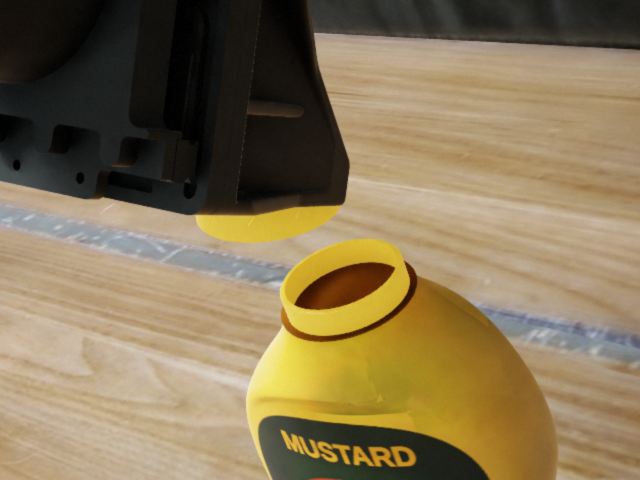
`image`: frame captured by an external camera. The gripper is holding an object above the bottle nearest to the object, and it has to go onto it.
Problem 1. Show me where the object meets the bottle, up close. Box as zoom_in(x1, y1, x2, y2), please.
zoom_in(130, 110, 470, 450)
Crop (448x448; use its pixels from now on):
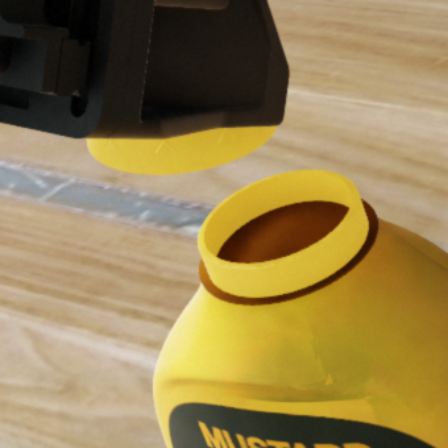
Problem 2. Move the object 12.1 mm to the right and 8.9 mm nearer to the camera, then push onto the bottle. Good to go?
Not yet. Swing the object's back end 11.4 deg to the left, pivoting on its leading end. Then make that move, and guide it straight on.
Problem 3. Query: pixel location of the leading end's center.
(182, 130)
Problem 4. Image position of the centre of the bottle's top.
(277, 216)
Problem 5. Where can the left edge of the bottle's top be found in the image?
(196, 246)
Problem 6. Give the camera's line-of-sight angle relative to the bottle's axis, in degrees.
59.5
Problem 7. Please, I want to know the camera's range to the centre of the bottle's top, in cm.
37.7 cm
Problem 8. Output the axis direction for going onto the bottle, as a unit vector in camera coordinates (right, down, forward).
[0.31, 0.82, 0.48]
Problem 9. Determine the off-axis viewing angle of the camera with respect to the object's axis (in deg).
64.9
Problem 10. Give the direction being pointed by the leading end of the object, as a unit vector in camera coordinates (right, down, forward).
[0.12, 0.89, 0.45]
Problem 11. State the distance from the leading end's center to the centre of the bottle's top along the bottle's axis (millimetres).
22.5
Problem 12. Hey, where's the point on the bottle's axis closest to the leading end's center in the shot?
(244, 128)
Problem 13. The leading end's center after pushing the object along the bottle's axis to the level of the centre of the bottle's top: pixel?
(216, 217)
